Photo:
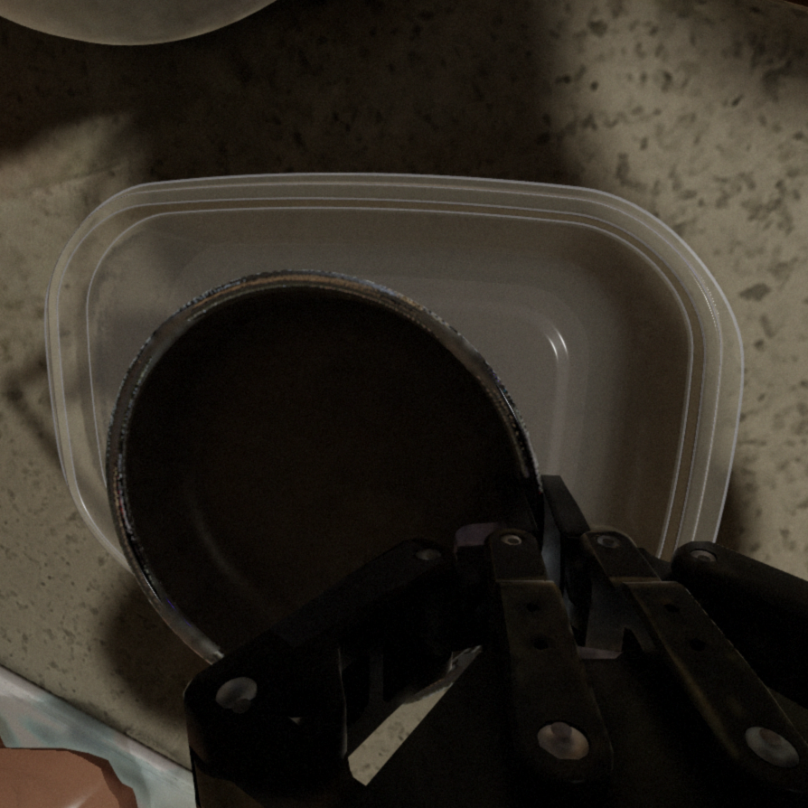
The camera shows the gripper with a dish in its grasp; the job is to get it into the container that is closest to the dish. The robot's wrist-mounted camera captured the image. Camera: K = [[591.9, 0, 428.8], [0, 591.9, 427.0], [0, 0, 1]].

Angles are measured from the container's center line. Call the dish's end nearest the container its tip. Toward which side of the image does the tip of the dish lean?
Left

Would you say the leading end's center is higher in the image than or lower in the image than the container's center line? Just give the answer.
lower
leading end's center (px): x=340, y=481
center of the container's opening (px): x=338, y=428
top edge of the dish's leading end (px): x=334, y=313
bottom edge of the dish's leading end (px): x=345, y=628
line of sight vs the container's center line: 28°
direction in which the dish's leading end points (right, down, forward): [0.21, -0.23, 0.95]
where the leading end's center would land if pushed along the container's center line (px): x=348, y=474
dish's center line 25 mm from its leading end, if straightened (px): x=306, y=508
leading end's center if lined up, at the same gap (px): x=329, y=434
